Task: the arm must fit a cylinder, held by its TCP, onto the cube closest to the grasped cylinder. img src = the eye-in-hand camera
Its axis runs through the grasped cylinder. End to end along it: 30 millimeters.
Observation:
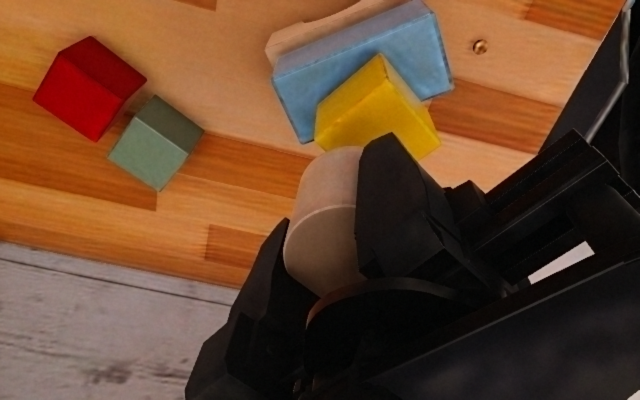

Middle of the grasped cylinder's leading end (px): [351, 192]
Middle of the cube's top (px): [377, 143]
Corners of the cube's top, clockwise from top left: [312, 140], [387, 78], [443, 145], [369, 197]
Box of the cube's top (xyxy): [312, 78, 443, 197]
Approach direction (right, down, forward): [0.03, -0.55, 0.84]
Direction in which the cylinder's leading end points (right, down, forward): [0.08, -0.52, 0.85]
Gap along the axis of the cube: 21.4 mm
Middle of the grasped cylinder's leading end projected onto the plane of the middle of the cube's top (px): [349, 156]
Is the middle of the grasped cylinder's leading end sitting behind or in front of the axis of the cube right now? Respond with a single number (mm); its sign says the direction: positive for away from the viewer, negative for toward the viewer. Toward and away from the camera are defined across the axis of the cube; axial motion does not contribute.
+3.6
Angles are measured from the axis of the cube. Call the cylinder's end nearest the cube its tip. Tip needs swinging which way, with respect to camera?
Toward the camera.
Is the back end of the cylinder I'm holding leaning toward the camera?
Yes.
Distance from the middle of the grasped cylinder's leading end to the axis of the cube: 9.8 mm
